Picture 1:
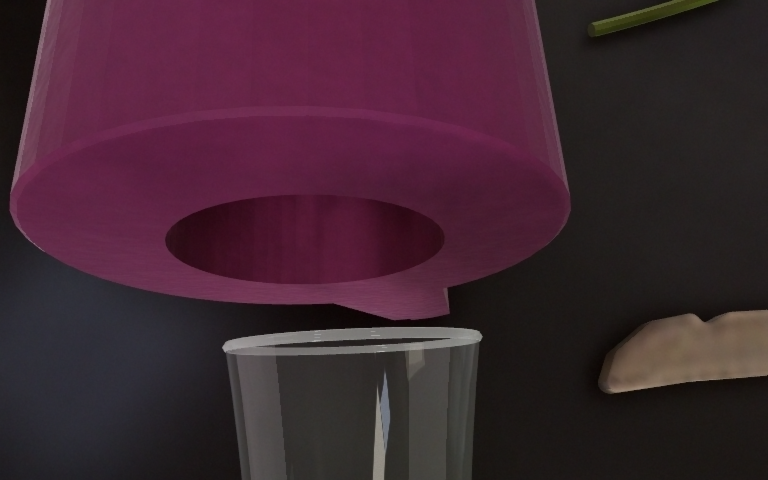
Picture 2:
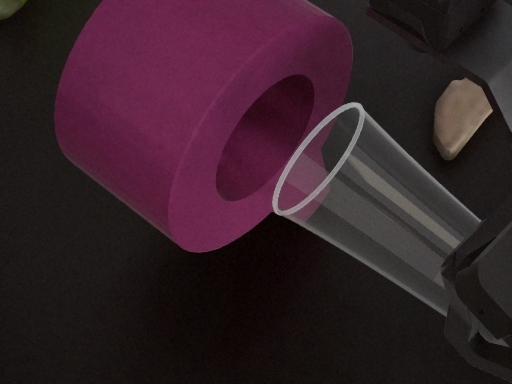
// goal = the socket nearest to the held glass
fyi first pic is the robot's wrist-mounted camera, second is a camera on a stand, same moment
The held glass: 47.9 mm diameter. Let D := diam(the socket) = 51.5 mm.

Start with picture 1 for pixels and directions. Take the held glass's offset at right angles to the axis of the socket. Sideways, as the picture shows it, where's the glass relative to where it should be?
Too far right
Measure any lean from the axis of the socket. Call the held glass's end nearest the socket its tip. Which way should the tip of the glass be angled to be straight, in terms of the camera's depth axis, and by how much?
Away from the camera, 5°
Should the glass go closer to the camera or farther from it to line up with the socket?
Closer
